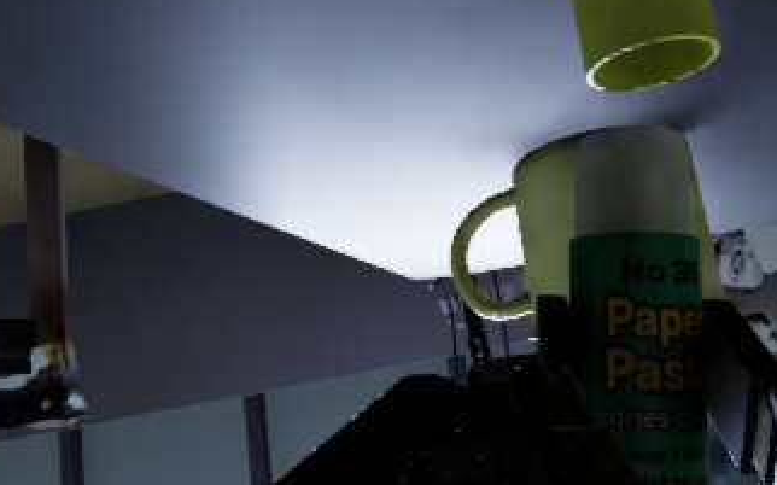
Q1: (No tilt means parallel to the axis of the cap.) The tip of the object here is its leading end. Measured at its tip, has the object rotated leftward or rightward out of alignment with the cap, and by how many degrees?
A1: Rightward, 9°
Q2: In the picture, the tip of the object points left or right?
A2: right
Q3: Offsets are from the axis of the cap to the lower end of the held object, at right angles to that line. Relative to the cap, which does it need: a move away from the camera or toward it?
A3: toward
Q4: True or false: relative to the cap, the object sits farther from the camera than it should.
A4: True
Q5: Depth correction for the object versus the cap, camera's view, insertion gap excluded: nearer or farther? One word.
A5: nearer
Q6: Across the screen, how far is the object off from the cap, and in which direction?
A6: 8 mm to the left
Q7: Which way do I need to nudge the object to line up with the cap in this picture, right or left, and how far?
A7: Right, 8 mm
